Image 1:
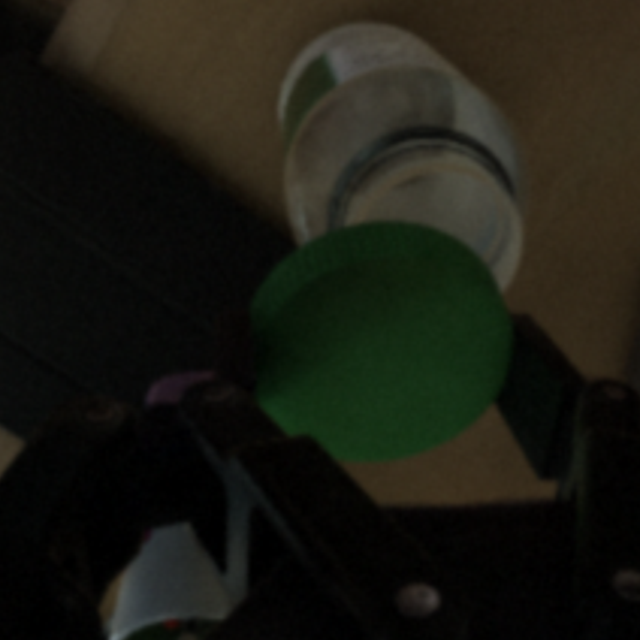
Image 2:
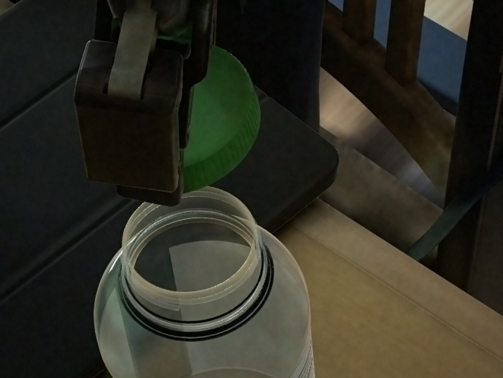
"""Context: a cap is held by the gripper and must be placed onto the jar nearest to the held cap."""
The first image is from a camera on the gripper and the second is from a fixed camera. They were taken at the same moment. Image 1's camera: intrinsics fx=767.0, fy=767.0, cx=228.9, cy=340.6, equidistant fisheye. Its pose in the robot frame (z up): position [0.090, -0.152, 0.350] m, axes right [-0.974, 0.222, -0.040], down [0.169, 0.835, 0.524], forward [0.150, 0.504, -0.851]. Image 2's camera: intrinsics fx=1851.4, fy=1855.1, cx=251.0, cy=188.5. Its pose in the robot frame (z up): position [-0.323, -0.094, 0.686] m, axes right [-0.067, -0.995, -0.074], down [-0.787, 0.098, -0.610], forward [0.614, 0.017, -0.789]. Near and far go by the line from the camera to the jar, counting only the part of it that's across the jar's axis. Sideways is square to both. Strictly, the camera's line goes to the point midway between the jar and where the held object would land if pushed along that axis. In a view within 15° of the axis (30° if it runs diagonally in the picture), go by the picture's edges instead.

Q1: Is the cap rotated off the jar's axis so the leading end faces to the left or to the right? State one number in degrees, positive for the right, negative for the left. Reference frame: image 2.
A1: +6.1
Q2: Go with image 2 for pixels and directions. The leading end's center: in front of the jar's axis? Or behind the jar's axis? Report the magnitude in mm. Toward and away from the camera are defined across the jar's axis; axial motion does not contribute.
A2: 21.6 mm behind
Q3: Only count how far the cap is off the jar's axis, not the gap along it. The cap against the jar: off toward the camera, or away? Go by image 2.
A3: away
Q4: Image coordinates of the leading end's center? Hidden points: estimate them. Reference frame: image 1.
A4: [376, 337]
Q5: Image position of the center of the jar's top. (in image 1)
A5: [438, 251]
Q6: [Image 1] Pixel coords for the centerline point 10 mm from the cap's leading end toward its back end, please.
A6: [383, 365]
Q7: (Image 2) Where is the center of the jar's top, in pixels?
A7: [189, 238]
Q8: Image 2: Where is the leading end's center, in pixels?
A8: [174, 125]
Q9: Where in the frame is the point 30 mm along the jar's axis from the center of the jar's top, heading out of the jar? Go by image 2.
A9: [180, 185]
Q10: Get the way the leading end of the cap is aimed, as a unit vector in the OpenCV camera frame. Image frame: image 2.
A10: [0.18, 0.59, 0.79]
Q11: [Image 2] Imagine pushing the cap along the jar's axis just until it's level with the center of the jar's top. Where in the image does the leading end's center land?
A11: [185, 189]
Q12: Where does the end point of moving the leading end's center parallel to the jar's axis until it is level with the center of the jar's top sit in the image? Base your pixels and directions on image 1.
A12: [359, 266]
